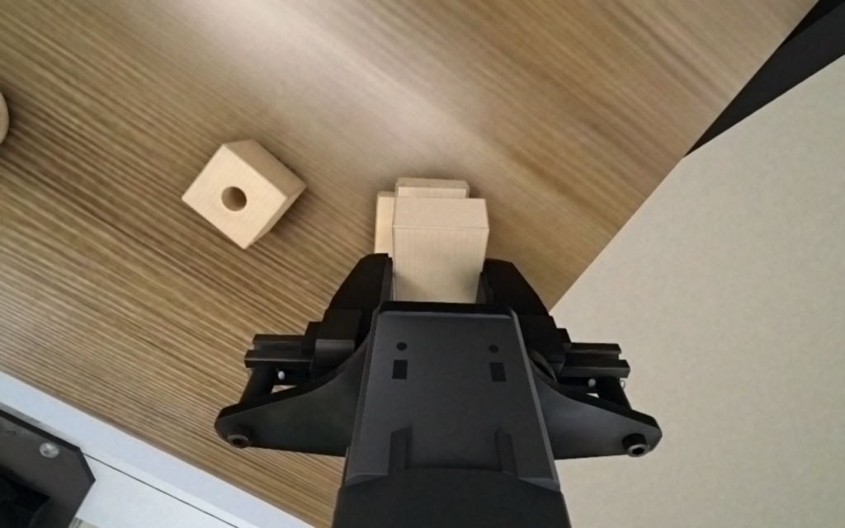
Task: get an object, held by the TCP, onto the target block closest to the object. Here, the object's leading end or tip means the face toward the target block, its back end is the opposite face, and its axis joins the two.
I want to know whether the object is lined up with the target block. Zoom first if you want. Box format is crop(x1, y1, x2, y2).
crop(270, 80, 620, 430)
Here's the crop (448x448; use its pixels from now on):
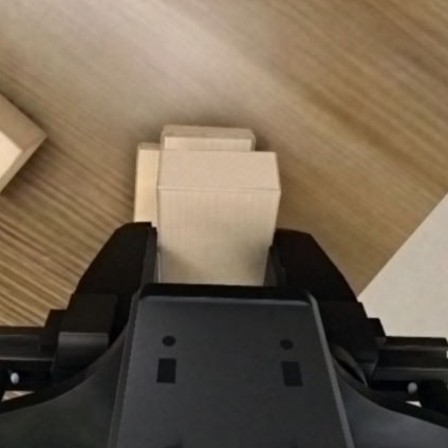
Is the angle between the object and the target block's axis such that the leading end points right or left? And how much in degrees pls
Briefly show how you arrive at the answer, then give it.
Leading end at (212, 232)
10 mm back along its center line: (213, 258)
If it were straight, that would be at (213, 244)
The difference has a component of 0.9 px left
At about 3.66 px/mm, that's 0.9 / 3.66 = 0.2 mm
Its back end leans asin(0.2 / 10) = 1° that way, so its leading end points right
So: right, 1 degree
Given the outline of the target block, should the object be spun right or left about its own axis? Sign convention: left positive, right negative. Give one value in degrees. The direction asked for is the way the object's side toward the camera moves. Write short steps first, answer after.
Across its leading end, its midline runs from (162, 231) to (263, 233)
Matched to the target block, that would run from (162, 230) to (263, 233)
So it's rolled about 1° left
So: -1
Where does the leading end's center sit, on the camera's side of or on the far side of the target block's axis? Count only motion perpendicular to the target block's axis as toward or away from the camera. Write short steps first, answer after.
Leading end at (212, 232), target block at (203, 227)
Gap along the axis ≈ 20.0 mm
Pushed straight on, it lands at (211, 211)
Its miss has a component of 15.5 px towards the camera
Scale that way ≈ 2.95 px/mm
Offset = 15.5 / 2.95 = 5.3 mm
So: camera's side
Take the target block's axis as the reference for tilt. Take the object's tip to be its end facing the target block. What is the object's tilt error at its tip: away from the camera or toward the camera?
The tip is off by 28° toward the camera.
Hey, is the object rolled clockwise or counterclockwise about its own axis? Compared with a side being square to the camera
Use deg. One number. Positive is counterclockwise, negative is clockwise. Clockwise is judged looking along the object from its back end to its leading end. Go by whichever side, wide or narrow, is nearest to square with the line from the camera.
-3
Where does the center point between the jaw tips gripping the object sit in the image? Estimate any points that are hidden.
(211, 253)
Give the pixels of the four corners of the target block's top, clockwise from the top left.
(160, 131), (256, 135), (242, 313), (156, 310)
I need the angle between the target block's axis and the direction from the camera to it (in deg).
19 degrees
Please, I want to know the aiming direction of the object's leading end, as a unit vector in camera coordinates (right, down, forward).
[0.01, -0.73, 0.68]
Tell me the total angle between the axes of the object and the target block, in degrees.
28 degrees
